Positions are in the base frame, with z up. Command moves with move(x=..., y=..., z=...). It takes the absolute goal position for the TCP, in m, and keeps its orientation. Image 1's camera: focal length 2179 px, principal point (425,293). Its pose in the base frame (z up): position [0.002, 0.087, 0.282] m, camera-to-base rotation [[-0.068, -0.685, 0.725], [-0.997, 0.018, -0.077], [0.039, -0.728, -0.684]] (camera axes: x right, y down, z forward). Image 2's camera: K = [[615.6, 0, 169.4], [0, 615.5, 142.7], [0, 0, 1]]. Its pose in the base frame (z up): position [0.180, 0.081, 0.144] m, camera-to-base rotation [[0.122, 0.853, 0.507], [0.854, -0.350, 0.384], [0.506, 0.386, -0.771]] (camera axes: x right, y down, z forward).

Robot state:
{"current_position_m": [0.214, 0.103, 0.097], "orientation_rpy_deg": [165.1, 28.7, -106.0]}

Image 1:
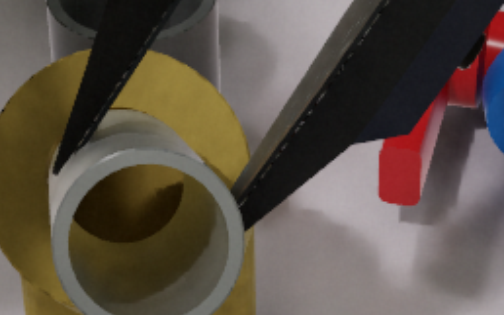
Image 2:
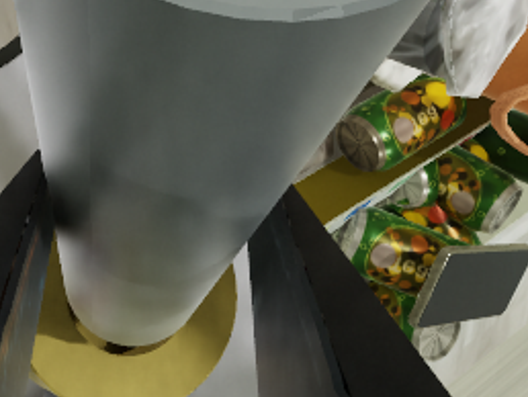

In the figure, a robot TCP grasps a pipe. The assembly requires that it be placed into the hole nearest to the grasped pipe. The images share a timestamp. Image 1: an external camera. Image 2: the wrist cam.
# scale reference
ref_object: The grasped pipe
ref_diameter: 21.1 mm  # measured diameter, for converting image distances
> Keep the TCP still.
move(x=0.214, y=0.103, z=0.097)
